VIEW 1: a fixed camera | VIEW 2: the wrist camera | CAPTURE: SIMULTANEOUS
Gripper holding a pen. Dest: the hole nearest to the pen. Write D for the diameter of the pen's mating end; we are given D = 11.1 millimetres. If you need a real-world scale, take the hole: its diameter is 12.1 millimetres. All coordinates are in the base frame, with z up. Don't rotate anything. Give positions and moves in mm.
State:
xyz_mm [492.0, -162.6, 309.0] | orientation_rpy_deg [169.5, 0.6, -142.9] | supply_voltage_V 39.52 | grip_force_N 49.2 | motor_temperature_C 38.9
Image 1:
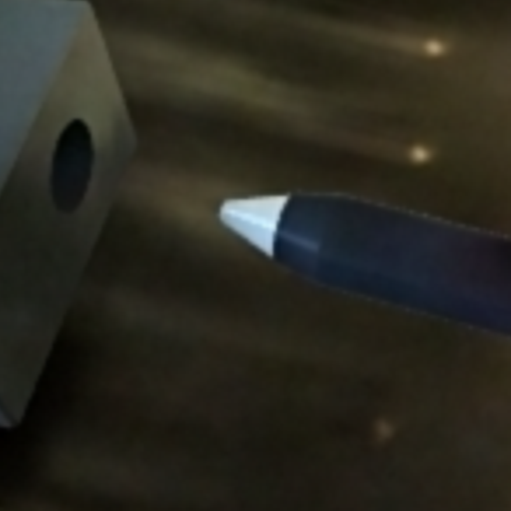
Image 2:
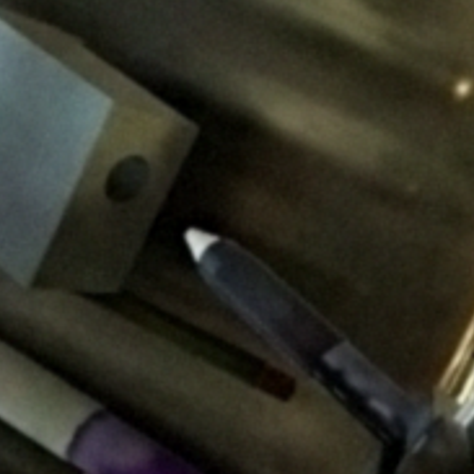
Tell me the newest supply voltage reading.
39.52 V

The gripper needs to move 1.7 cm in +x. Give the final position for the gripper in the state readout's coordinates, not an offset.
[509.0, -162.6, 309.0]
